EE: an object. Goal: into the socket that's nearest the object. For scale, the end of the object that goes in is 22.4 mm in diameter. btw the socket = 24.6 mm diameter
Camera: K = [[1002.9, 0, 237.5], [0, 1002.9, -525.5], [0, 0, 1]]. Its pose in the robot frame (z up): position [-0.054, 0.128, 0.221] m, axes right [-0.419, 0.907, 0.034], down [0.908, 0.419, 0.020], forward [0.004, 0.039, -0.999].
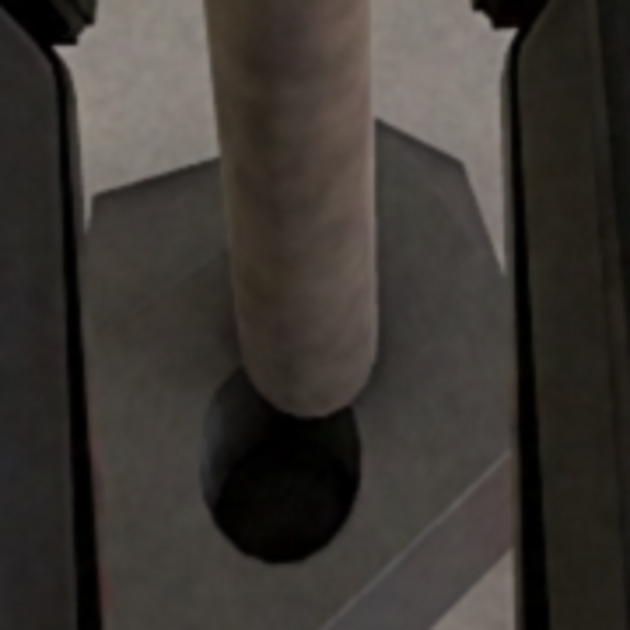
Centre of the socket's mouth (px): (279,450)
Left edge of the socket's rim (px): (196,463)
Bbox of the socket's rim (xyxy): [196, 354, 362, 563]
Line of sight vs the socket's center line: 24 degrees
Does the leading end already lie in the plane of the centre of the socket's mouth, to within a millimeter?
Yes
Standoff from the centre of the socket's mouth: 1 mm
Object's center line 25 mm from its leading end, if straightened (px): (298,231)
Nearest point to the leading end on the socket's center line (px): (278,448)
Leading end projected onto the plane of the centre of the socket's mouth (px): (307,333)
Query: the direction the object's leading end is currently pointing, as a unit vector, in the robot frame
[0.81, 0.46, -0.37]
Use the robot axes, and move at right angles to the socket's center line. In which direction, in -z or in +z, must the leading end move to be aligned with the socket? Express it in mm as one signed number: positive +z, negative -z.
13
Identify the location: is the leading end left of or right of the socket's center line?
Right
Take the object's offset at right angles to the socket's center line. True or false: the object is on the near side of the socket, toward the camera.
False
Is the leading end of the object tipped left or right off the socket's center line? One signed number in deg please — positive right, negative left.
-1
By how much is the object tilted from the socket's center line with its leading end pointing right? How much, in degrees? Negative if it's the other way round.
-1
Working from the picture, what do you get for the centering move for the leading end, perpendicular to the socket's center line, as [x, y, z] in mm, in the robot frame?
[7.4, -2.7, 13.4]
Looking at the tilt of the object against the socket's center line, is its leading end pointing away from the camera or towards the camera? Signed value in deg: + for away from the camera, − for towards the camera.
1
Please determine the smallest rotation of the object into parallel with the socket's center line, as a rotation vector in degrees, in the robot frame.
[1, -1, 1]
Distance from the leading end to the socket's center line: 16 mm
